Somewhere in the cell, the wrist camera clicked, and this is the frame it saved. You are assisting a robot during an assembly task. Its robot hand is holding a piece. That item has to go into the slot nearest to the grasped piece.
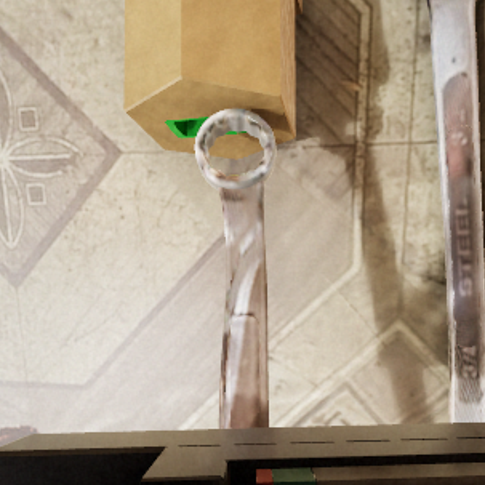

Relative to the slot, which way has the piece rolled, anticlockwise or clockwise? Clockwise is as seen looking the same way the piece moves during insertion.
clockwise
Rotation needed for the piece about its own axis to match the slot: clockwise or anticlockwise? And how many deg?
11.9° anticlockwise
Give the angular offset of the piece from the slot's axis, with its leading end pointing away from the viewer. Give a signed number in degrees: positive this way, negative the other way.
+3.0
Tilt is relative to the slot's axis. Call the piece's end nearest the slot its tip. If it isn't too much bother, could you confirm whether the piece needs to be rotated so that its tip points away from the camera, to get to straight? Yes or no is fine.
No
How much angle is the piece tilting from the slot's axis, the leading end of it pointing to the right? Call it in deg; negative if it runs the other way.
-0.4
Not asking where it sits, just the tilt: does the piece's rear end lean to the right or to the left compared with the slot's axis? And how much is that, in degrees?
0.4° right
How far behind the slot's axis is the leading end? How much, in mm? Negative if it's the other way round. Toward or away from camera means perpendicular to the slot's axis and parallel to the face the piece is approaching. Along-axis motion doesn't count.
-10.1
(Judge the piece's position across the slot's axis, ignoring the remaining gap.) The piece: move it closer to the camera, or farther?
Farther
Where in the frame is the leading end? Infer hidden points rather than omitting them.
(236, 114)
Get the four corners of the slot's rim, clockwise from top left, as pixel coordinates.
(171, 121), (248, 114), (256, 130), (184, 136)
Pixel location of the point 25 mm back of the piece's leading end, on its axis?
(236, 196)
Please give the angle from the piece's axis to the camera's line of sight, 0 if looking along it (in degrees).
60.3
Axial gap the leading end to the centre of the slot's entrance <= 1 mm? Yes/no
yes
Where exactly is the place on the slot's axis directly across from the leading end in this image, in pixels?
(214, 128)
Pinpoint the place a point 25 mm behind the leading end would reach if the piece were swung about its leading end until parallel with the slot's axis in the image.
(236, 198)
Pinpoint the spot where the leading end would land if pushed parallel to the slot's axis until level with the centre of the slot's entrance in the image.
(236, 111)
